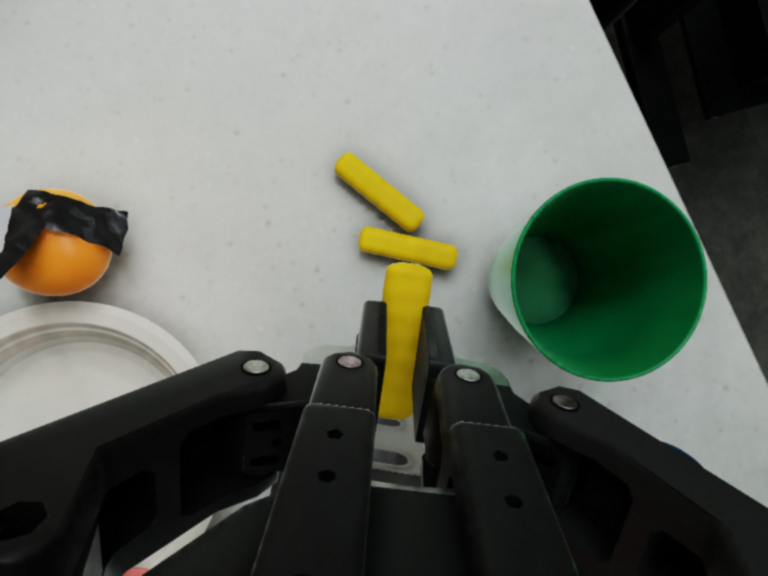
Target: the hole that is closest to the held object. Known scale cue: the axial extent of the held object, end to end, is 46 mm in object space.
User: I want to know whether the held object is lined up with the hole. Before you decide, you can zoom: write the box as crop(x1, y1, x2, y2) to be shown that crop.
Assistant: crop(250, 260, 520, 530)
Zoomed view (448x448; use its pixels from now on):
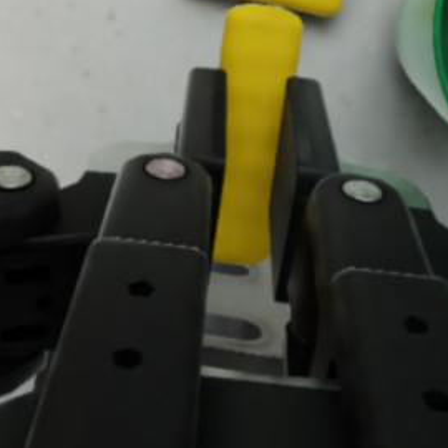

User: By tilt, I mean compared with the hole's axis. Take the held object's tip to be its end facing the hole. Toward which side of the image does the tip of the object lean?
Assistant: Right

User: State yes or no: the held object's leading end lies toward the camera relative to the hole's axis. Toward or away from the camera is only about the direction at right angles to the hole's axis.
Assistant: yes

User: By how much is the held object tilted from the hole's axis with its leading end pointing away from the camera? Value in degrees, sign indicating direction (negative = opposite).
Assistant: 4

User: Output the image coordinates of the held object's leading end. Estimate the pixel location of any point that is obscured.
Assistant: (231, 260)

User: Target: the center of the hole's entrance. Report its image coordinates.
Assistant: (219, 325)

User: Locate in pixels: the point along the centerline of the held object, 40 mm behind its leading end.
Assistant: (262, 37)

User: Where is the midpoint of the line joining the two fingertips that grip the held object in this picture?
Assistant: (249, 121)

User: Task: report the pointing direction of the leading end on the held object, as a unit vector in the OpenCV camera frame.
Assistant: [-0.13, 0.99, 0.07]

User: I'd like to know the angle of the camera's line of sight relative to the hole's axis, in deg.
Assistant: 72°

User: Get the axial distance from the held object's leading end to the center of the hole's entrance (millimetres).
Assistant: 13.0 mm

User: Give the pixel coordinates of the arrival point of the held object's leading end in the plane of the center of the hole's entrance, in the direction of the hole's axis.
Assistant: (219, 332)

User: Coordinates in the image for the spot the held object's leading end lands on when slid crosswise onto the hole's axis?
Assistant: (231, 255)

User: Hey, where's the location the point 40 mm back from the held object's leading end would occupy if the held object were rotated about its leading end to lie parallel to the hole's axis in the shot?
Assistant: (270, 38)

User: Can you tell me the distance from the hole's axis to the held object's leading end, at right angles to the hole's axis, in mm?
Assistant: 3.8 mm
